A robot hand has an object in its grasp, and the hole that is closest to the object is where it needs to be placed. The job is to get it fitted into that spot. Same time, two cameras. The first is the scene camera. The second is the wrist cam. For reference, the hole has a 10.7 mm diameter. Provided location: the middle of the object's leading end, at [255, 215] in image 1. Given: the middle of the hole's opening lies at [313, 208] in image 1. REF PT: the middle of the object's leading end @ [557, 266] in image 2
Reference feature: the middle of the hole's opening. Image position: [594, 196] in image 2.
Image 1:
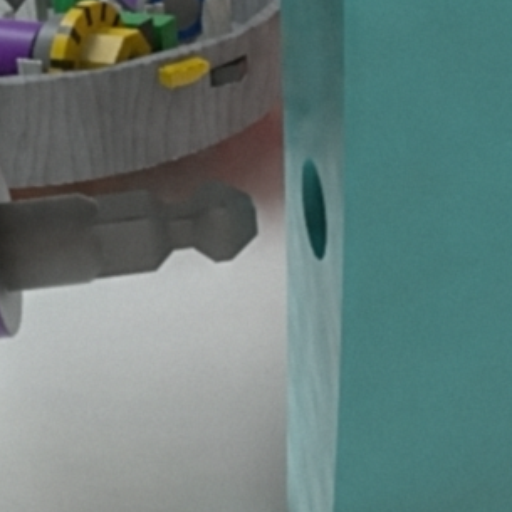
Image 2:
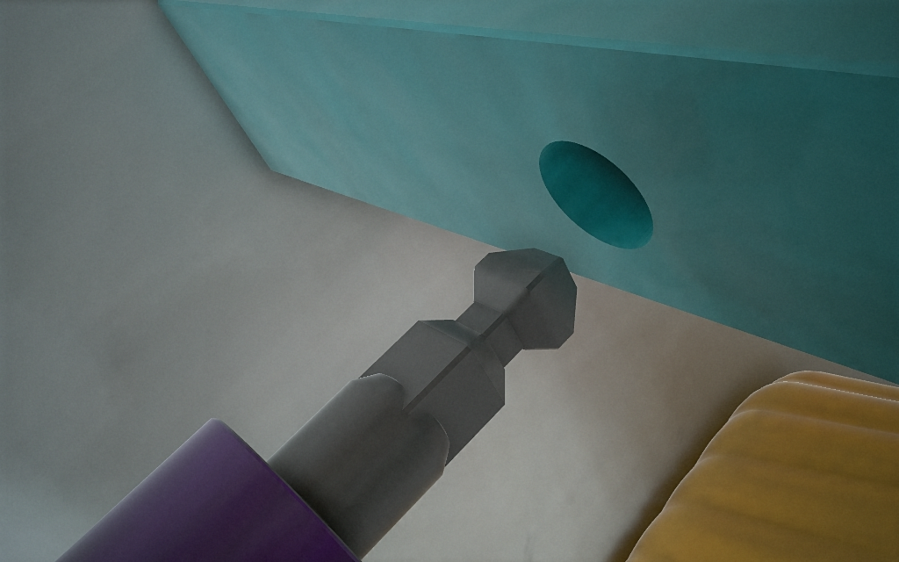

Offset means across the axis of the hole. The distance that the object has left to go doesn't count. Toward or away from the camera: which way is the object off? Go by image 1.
Toward the camera

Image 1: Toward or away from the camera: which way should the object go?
Away from the camera

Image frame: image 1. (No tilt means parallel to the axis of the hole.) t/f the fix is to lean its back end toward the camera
true

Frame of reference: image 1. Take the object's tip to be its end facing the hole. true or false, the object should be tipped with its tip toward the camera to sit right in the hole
false

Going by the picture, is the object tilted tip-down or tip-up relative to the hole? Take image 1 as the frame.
tip-up

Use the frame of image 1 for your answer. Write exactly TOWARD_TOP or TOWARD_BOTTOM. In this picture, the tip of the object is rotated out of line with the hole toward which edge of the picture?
TOWARD_TOP
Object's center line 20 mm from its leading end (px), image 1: [54, 242]
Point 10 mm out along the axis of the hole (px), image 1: [216, 220]
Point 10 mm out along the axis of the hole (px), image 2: [510, 285]
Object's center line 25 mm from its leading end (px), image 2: [309, 514]
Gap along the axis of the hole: 6 mm
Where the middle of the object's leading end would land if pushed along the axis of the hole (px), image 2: [608, 211]
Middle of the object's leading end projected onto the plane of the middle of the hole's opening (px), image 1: [316, 207]
